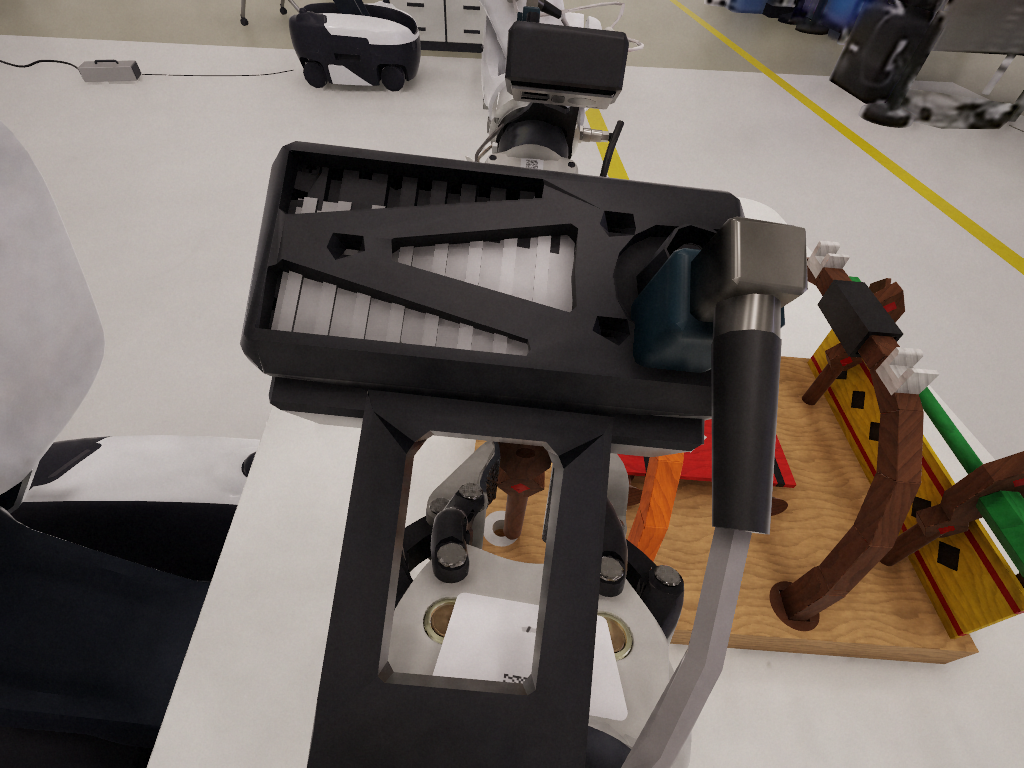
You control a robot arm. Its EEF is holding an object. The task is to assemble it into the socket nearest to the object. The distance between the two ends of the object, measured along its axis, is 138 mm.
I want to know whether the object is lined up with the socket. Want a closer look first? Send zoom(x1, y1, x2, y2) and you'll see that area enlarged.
zoom(450, 480, 550, 580)
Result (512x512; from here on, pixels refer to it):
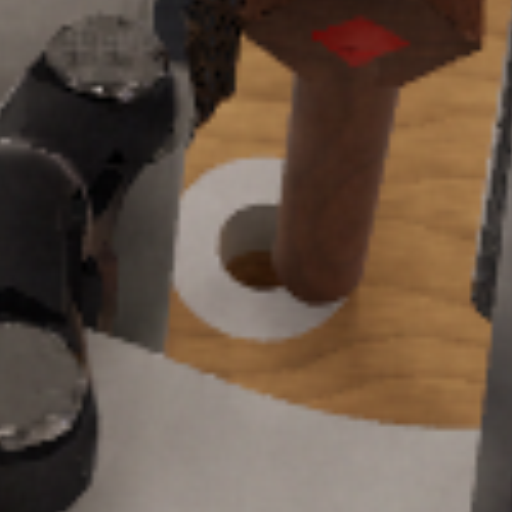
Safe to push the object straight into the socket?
Not yet. Swing the object's top 5° further from the camera, pivoting on its leading end. Move the object 6.8 mm to the left and 5.0 mm further from the camera. Then push it straight in.
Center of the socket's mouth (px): (263, 246)
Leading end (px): (317, 270)
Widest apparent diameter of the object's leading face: 80 px
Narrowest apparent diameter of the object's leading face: 77 px
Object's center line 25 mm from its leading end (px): (330, 189)
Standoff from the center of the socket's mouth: 5.7 mm
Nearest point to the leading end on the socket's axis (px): (265, 225)
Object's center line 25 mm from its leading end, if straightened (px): (330, 171)
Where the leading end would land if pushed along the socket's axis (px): (314, 291)
